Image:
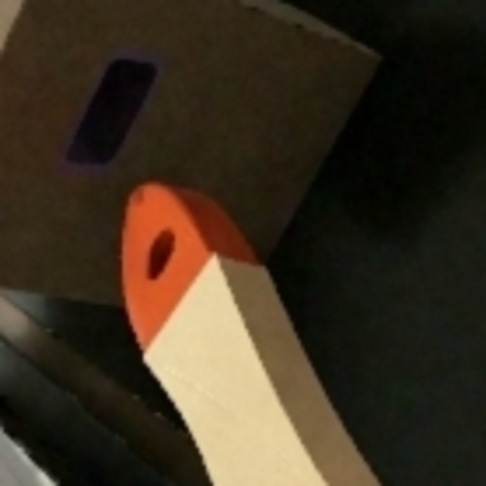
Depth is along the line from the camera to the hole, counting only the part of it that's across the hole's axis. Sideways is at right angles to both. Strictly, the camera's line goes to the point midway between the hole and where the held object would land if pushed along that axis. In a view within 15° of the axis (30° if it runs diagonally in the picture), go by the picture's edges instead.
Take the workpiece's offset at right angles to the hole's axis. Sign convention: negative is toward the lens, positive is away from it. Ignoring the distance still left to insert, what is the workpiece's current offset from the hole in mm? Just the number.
4.6
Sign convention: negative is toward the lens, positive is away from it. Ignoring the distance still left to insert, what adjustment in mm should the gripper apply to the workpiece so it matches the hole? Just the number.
-4.6
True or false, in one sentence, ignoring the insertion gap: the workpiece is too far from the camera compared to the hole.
True, it is too far from the camera.
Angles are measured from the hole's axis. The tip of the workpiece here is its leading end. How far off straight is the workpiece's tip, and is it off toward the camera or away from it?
12.7°, away from the camera
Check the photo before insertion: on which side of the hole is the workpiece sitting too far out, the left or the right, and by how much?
The left, 6.0 mm
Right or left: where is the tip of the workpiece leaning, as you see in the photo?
right
